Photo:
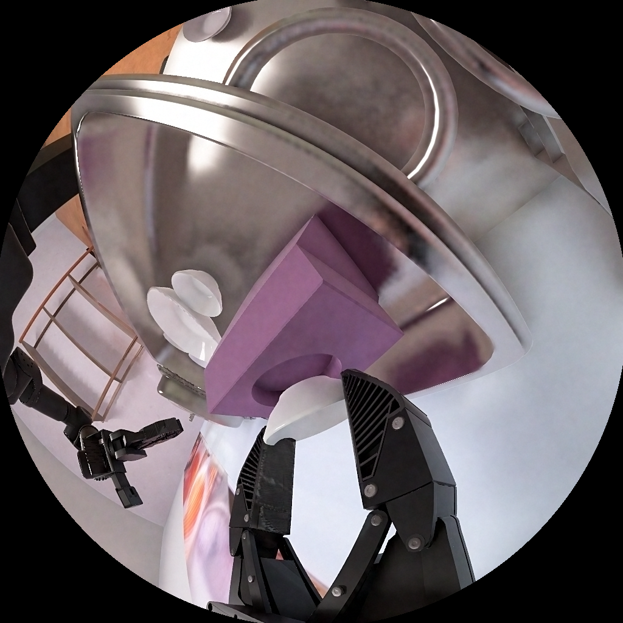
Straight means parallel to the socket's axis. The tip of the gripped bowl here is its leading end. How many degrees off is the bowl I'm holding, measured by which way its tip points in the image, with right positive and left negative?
-2°
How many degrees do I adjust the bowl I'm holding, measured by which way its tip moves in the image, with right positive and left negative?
2°
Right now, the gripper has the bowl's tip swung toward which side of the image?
Left
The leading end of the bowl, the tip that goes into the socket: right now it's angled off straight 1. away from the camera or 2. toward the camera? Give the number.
2
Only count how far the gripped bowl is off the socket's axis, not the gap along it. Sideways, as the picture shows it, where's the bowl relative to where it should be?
Too far right
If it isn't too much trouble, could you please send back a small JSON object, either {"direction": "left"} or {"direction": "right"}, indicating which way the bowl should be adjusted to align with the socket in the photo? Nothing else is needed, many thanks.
{"direction": "left"}
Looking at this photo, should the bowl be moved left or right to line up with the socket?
It should be moved left.
